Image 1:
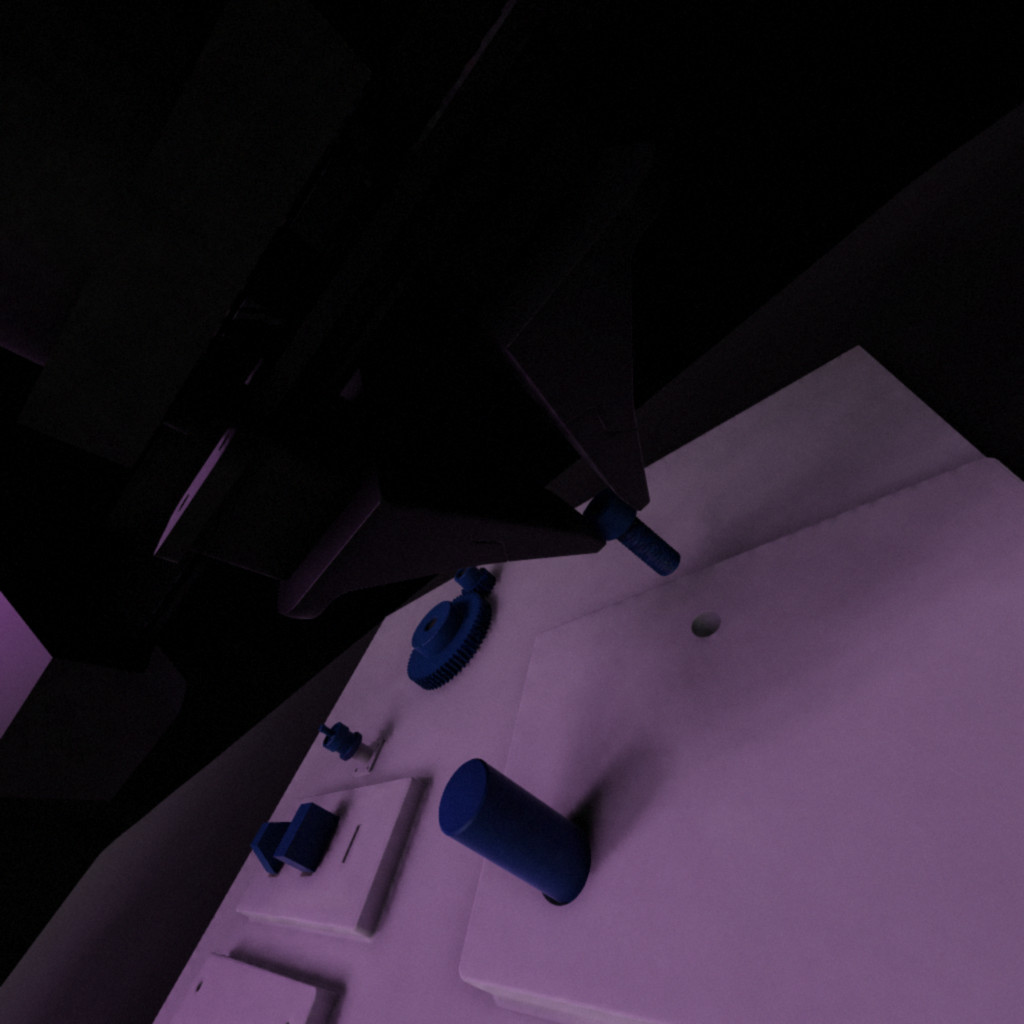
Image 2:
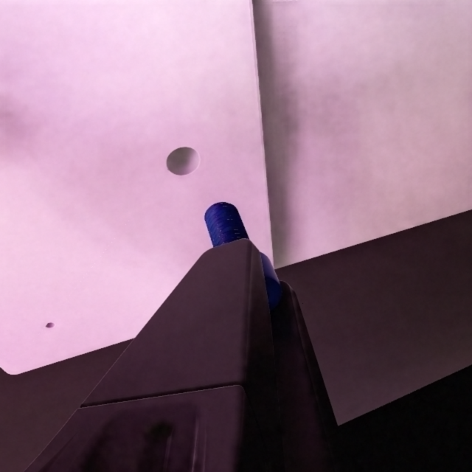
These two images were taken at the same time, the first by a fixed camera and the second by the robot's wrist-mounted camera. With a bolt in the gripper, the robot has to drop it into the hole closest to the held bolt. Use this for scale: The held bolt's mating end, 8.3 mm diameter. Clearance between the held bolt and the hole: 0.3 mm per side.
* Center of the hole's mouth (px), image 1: (705, 623)
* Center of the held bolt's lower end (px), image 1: (668, 563)
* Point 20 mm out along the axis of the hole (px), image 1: (667, 581)
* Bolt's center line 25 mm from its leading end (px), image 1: (606, 512)
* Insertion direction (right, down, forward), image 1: [0.68, 0.66, 0.32]
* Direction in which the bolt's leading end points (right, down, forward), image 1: [0.77, 0.59, 0.27]
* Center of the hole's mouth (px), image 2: (183, 161)
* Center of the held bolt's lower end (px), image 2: (221, 214)
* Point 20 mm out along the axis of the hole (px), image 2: (199, 209)
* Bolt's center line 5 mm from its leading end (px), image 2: (225, 227)
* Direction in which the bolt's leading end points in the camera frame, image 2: [-0.23, -0.61, 0.76]
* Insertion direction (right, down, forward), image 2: [-0.28, -0.69, 0.67]
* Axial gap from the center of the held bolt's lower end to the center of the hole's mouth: 21.8 mm
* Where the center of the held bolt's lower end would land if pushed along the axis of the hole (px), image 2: (200, 162)
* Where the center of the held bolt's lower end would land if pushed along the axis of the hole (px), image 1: (709, 609)
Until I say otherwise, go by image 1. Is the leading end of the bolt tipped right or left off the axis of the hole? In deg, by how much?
Right, 7°
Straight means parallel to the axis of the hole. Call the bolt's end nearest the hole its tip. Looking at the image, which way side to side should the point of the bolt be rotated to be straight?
Left
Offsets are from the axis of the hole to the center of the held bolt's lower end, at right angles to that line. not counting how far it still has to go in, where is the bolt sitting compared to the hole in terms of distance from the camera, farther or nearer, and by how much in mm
farther, 3.3 mm
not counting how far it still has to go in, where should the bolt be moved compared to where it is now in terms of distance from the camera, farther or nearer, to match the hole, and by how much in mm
nearer, 3.3 mm
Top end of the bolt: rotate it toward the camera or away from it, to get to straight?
Toward
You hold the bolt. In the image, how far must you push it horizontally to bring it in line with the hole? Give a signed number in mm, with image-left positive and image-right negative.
+3.7 mm
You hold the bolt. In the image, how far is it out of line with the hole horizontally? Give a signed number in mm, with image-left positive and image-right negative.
-3.7 mm
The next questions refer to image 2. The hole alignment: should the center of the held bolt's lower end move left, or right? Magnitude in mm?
Left, 4.4 mm
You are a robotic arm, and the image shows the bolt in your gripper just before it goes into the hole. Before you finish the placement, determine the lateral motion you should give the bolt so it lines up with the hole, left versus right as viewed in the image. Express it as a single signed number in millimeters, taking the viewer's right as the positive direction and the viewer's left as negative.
-4.4 mm
